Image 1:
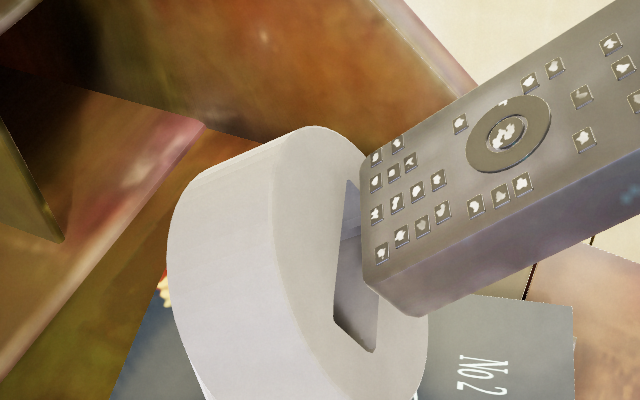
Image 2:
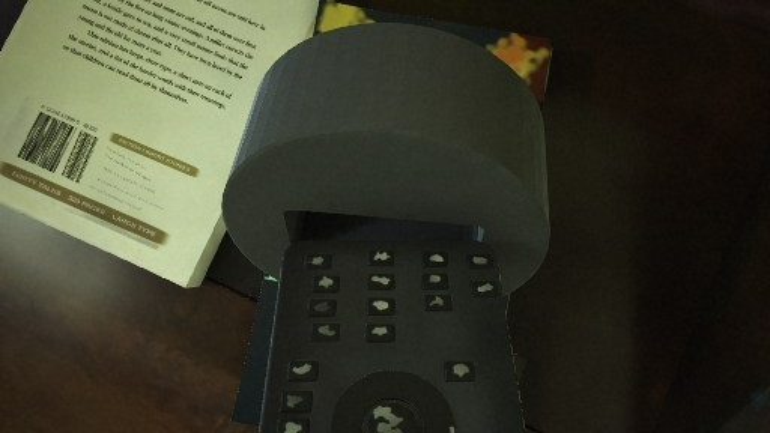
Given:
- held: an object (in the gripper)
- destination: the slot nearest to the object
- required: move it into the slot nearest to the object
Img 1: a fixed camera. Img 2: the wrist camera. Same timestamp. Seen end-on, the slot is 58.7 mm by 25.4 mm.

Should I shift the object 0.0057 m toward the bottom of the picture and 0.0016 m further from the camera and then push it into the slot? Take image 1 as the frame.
Not yet. Swing the object's tail end 10° toward the bottom of the picture, pivoting on its leading end. Then make that move, and slide it straight in.

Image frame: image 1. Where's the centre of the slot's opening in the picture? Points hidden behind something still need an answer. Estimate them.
(360,263)

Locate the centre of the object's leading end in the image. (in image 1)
(380,238)

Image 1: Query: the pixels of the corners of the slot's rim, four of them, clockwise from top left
(347,176), (383,218), (375,359), (331,319)

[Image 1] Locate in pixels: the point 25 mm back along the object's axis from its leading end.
(444,203)

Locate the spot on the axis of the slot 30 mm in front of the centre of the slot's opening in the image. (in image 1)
(441,238)

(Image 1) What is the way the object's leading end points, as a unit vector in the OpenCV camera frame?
[-0.75, 0.46, 0.47]

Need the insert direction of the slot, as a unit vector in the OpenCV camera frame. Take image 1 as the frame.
[-0.82, 0.31, 0.48]

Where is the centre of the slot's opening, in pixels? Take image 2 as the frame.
(382,241)

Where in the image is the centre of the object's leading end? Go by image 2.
(389,263)

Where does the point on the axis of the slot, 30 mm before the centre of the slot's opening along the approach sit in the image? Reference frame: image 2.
(370,331)

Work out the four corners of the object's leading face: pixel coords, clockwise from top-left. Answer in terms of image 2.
(291,238), (487,238), (477,287), (299,287)

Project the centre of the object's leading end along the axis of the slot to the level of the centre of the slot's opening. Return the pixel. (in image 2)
(392,233)

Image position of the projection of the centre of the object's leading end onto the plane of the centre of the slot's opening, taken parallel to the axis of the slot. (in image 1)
(353,247)
